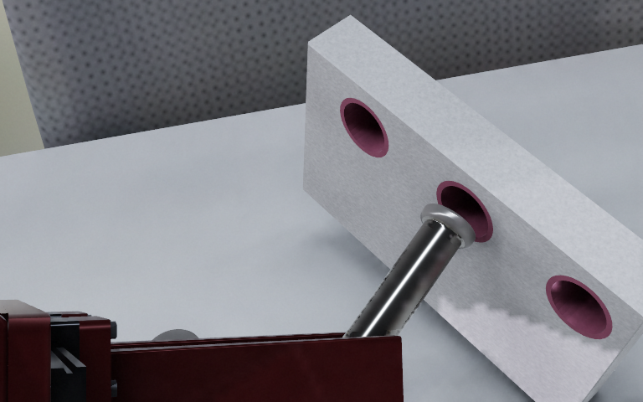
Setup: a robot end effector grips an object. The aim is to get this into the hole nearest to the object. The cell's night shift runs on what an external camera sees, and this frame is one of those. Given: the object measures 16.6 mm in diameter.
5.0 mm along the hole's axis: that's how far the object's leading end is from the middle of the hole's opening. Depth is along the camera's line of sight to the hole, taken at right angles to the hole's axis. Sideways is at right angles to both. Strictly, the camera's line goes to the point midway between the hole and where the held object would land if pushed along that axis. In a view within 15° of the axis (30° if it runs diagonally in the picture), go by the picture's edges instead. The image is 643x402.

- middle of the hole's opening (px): (464, 211)
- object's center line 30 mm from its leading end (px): (390, 307)
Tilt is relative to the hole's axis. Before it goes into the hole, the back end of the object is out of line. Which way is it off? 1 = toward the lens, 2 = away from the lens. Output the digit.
2
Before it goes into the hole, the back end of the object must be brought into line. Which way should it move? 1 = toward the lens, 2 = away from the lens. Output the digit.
1
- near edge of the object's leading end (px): (460, 214)
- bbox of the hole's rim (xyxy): [440, 185, 488, 237]
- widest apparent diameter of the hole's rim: 62 px
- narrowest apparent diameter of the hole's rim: 32 px
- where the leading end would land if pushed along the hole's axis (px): (463, 211)
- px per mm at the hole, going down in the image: 3.6
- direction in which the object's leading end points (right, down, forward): [0.58, -0.76, 0.30]
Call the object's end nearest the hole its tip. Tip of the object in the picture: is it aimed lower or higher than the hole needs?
higher
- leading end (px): (451, 221)
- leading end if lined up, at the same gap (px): (451, 221)
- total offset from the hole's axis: 0.3 mm
